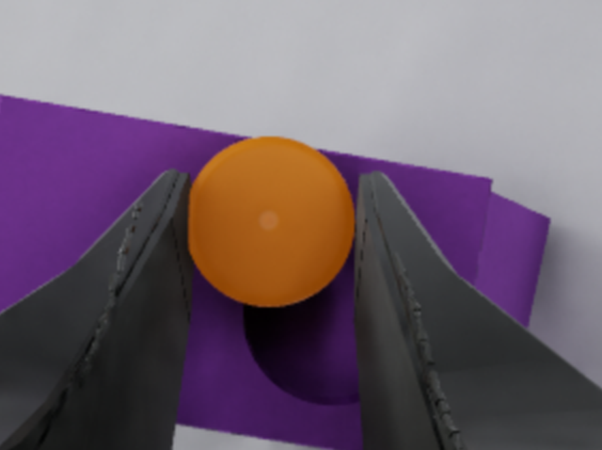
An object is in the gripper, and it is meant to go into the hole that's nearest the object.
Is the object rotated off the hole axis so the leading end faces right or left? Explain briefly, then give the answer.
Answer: Leading end at [273, 223]
10 mm back along its center line: [269, 220]
If it were straight, that would be at [273, 224]
The difference has a component of 4.1 px left
At about 8.24 px/mm, that's 4.1 / 8.24 = 0.5 mm
Its rear end leans asin(0.5 / 10) = 3° that way, so its leading end points right
=> right
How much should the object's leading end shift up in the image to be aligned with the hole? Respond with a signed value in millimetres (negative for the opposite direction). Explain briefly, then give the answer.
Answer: Leading end at [273, 223], hole at [333, 313]
Gap along the axis ≈ 2.2 mm
Pushed straight in, it lands at [273, 223]
Its miss has a component of 90.5 px up in the image
Scale that way ≈ 7.66 px/mm
Offset = 90.5 / 7.66 = 11.8 mm
=> -11.8
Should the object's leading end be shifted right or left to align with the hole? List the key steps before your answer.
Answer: Leading end at [273, 223], hole at [333, 313]
Gap along the axis ≈ 2.2 mm
Pushed straight in, it lands at [273, 223]
Its miss has a component of 60.2 px left
Scale that way ≈ 7.62 px/mm
Offset = 60.2 / 7.62 = 7.9 mm
=> right
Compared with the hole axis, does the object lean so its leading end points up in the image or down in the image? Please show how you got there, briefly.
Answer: Leading end at [273, 223]
10 mm back along its center line: [269, 220]
If it were straight, that would be at [273, 224]
The difference has a component of 4.4 px up in the image
At about 8.26 px/mm, that's 4.4 / 8.26 = 0.5 mm
Its rear end leans asin(0.5 / 10) = 3° that way, so its leading end points down in the image
=> down
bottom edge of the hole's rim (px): [333, 405]
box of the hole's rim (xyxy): [242, 223, 423, 405]
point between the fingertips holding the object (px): [271, 160]
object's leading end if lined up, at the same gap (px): [334, 315]
